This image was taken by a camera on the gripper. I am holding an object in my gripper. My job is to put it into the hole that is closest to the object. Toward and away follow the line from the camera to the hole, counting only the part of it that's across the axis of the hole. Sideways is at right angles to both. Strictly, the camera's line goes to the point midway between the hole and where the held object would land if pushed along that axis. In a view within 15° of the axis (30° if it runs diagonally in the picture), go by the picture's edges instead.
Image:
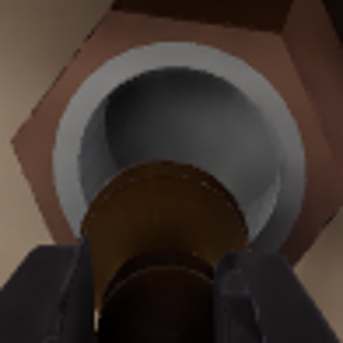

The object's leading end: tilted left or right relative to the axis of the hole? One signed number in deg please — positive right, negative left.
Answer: -9

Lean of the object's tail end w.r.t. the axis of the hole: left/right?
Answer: right

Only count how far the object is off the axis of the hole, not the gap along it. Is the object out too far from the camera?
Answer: Yes

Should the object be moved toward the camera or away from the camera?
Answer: toward the camera

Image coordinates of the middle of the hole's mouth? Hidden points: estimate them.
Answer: (178, 168)

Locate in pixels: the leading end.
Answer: (163, 233)

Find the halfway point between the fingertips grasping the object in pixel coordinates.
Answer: (169, 219)

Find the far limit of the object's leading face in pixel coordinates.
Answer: (131, 308)

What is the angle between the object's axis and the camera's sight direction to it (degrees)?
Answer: 21

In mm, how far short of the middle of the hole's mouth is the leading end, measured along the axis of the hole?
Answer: 9.2 mm

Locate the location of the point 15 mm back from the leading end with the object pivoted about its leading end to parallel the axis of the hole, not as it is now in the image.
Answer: (137, 296)

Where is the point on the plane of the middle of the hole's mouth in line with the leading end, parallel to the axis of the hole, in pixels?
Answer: (177, 200)
